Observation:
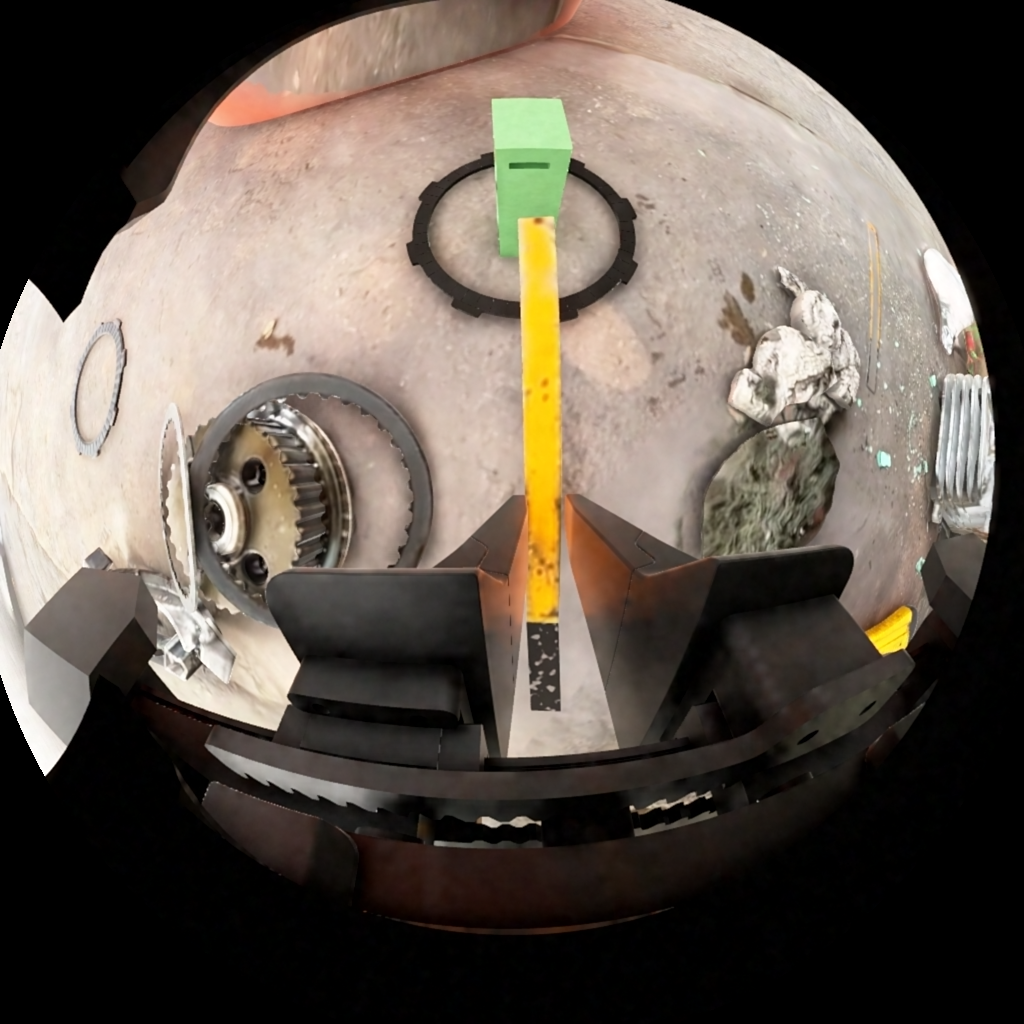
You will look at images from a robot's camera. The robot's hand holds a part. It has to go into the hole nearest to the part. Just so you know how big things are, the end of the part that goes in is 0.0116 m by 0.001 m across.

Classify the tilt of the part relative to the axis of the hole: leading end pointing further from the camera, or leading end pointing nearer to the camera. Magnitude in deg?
nearer, 5 deg
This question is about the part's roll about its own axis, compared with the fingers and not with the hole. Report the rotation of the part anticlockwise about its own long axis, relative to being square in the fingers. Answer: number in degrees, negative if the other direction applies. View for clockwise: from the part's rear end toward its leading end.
8
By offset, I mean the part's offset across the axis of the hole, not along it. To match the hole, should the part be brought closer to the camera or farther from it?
Closer
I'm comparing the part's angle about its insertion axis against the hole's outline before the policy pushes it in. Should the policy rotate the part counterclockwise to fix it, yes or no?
No.
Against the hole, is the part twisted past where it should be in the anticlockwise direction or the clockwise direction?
anticlockwise
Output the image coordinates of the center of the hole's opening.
(529, 165)
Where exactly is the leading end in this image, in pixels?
(536, 217)
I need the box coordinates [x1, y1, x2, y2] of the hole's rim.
[508, 162, 550, 169]
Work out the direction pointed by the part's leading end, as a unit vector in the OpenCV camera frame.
[-0.03, -0.97, -0.22]
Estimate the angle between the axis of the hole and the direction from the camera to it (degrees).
44 deg
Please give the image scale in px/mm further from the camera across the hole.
1.8
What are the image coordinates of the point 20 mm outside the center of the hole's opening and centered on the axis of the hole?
(534, 204)
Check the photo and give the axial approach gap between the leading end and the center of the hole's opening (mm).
24.2 mm
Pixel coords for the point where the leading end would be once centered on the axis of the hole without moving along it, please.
(535, 213)
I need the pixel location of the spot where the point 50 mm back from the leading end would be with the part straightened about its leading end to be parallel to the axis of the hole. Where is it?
(548, 355)
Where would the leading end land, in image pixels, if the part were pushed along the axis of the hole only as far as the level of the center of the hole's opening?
(530, 169)
